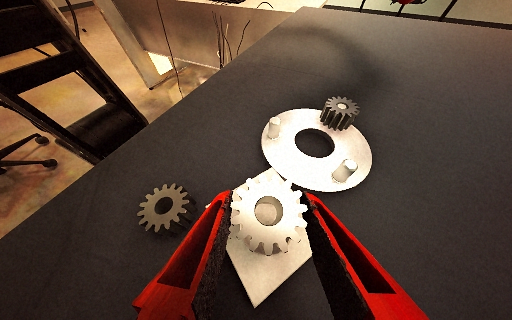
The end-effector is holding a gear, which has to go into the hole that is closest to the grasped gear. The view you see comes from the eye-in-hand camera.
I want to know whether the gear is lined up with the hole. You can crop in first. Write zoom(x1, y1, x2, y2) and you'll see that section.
zoom(210, 160, 340, 290)
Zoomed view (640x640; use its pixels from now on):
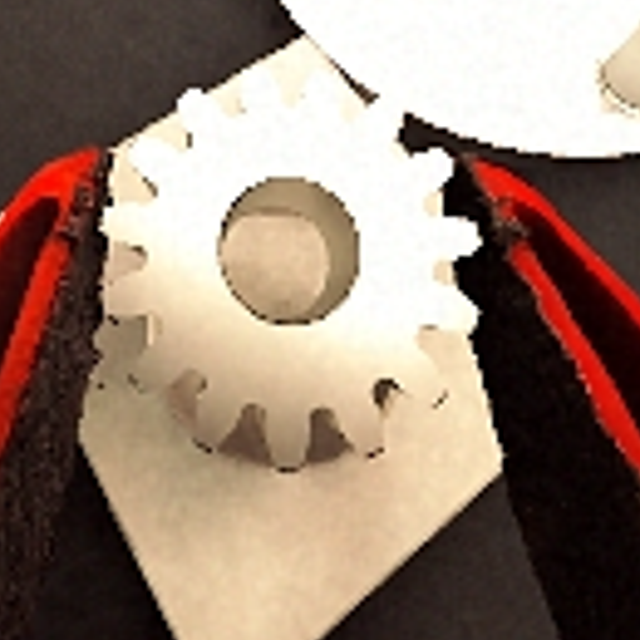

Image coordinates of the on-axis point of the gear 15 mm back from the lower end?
(282, 254)

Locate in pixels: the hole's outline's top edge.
(274, 185)

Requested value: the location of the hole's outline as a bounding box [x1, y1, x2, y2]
[147, 187, 411, 470]

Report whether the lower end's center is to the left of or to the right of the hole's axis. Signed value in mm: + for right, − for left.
-2.4

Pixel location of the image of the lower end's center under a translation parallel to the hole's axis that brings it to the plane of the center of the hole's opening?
(264, 308)

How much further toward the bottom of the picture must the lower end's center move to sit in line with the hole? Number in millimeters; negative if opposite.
0.8

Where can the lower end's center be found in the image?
(274, 261)

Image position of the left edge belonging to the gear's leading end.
(122, 261)

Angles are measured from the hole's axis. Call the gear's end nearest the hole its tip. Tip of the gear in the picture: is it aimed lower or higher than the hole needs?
higher

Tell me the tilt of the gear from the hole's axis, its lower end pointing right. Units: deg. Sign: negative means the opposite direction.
0

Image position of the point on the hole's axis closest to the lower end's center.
(291, 267)

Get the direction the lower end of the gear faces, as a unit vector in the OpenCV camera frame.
[-0.01, 0.38, 0.93]

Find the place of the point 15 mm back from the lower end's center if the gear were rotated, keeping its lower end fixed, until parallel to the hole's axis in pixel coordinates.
(280, 226)

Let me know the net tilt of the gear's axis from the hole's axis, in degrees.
13
